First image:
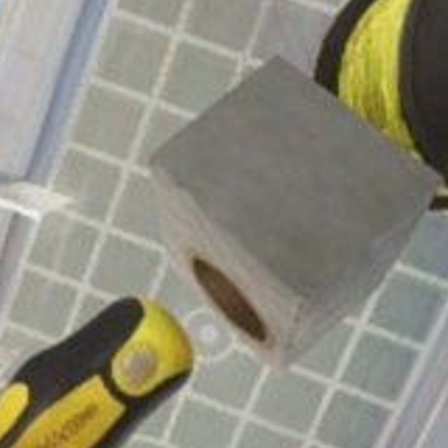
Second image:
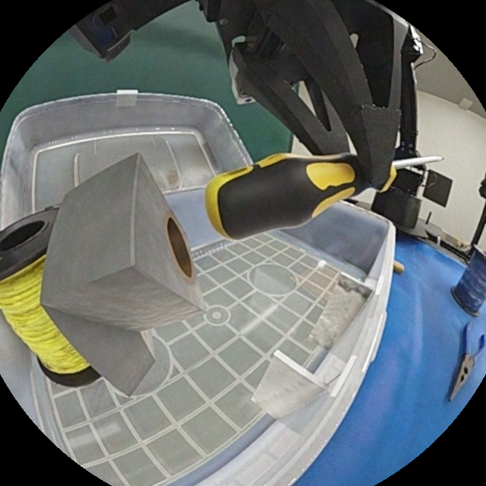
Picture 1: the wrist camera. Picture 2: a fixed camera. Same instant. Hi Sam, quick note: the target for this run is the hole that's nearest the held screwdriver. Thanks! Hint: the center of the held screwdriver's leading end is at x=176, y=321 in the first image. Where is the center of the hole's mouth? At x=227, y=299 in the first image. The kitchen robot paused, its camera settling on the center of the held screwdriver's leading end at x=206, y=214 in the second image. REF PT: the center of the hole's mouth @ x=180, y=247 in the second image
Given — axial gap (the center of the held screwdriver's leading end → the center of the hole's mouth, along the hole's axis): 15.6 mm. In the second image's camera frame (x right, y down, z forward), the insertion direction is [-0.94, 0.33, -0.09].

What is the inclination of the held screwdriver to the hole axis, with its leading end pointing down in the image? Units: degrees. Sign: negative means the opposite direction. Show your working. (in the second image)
Leading end at x=206, y=214
50 mm back along its center line: x=327, y=179
If it were straight, that would be at x=326, y=179
The difference has a component of 0.9 px down in the image
At about 2.42 px/mm, that's 0.9 / 2.42 = 0.4 mm
Its rear end leans asin(0.4 / 50) = 0° that way
=> 0

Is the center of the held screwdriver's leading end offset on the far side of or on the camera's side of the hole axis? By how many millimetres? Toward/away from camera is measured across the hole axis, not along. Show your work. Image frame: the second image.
The second image: leading end at x=206, y=214, hole at x=180, y=247
The first image: leading end at x=176, y=321, hole at x=227, y=299
Let g be the gap along the axis, d the offset away from the second image's camera, and s the offset downward in the second image
s ≈ -8.4 mm
In the second image it looks 12.5 mm out along the axis: 0.97 g + 0.23 d + 0.01 s = 12.5
In the first image it looks -3.8 mm across the axis (down is positive): 0.79 d - 0.61 s = -3.8
Solving: g = 15.7 mm, d = -11.3 mm
=> camera's side, 11.3 mm

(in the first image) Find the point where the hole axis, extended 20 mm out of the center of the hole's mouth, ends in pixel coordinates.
x=166, y=351

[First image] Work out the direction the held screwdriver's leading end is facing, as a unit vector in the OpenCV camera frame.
[0.77, -0.62, 0.13]

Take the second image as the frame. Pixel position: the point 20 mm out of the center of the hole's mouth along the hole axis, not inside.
x=225, y=231

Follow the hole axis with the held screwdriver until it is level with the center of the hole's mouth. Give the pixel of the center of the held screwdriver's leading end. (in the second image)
x=166, y=229

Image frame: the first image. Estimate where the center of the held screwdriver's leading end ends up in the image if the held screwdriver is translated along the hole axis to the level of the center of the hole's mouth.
x=227, y=277

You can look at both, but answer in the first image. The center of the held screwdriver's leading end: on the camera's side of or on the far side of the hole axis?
camera's side

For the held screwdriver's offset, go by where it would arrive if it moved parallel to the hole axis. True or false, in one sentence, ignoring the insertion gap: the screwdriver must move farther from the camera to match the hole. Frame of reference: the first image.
True, it must move farther from the camera.
